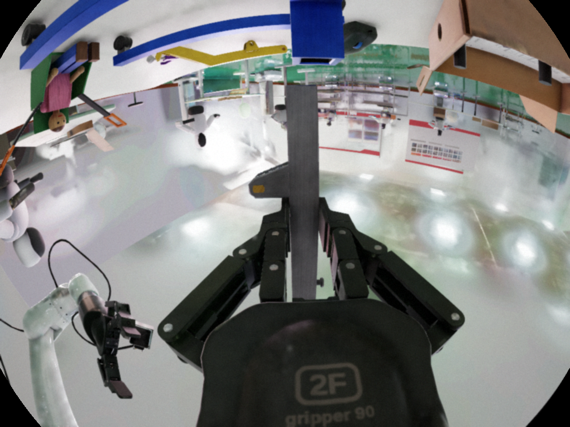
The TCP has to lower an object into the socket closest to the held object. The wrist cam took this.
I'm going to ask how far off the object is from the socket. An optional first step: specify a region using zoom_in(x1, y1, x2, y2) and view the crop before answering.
zoom_in(190, 0, 380, 190)
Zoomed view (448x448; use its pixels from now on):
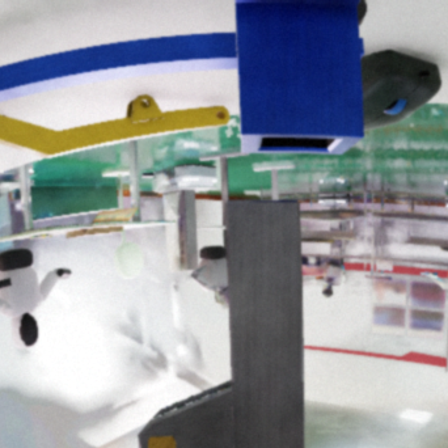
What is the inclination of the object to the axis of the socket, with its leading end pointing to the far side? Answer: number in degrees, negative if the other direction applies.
+9
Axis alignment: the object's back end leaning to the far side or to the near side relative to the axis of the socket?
near side
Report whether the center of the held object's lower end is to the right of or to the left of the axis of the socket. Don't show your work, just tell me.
left
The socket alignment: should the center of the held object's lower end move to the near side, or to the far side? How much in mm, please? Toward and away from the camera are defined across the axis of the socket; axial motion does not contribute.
Hard to tell from this view: somewhere between 3 mm to the near side and 7 mm to the far side. A closer look or another angle would help.
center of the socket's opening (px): [297, 144]
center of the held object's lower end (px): [260, 207]
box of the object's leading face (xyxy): [224, 199, 300, 214]
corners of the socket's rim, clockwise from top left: [261, 137], [340, 139], [328, 151], [258, 150]
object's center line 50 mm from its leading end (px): [266, 377]
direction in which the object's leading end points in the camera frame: [-0.04, -0.94, -0.34]
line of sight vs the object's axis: 78°
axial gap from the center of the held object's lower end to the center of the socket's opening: 19 mm
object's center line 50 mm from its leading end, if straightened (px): [264, 372]
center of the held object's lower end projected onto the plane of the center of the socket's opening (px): [258, 142]
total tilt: 9°
